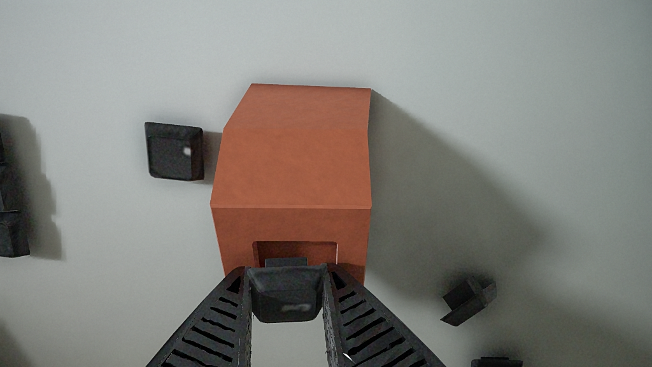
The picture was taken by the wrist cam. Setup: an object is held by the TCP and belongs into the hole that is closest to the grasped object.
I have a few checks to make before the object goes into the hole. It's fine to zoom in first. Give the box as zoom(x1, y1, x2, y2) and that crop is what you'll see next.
zoom(200, 160, 380, 340)
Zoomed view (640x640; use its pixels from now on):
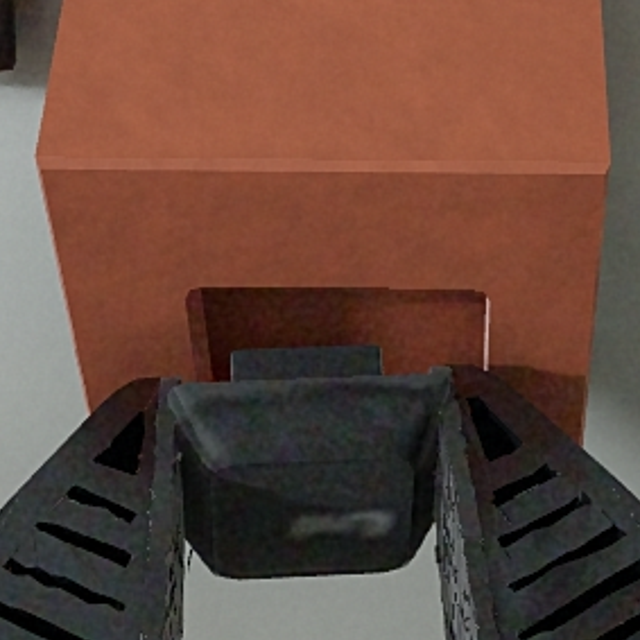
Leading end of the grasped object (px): (305,391)
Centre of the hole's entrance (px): (341,376)
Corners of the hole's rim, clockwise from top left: (183,286), (489,289), (483,458), (206,455)
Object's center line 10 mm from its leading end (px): (312,518)
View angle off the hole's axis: 55 degrees
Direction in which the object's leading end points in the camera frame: [-0.09, -0.72, 0.68]
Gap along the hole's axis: 1.4 mm
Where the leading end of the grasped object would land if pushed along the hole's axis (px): (306,374)
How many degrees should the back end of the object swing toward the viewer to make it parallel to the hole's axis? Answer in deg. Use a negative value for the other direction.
-1
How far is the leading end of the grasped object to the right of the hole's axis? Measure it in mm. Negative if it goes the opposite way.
-2.4
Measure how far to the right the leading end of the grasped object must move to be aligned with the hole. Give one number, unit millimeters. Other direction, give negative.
2.4
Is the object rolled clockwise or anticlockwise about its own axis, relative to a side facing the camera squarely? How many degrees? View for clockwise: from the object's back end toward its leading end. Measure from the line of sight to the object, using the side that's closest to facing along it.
Clockwise, 2 degrees
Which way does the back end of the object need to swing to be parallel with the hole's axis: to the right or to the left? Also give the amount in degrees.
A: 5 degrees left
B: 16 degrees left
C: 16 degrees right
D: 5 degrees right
A
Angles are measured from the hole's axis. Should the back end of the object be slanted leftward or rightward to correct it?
It should be slanted leftward.
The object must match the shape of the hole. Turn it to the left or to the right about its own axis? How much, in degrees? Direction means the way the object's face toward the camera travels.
Left, 3 degrees
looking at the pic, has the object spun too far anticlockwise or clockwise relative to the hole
clockwise
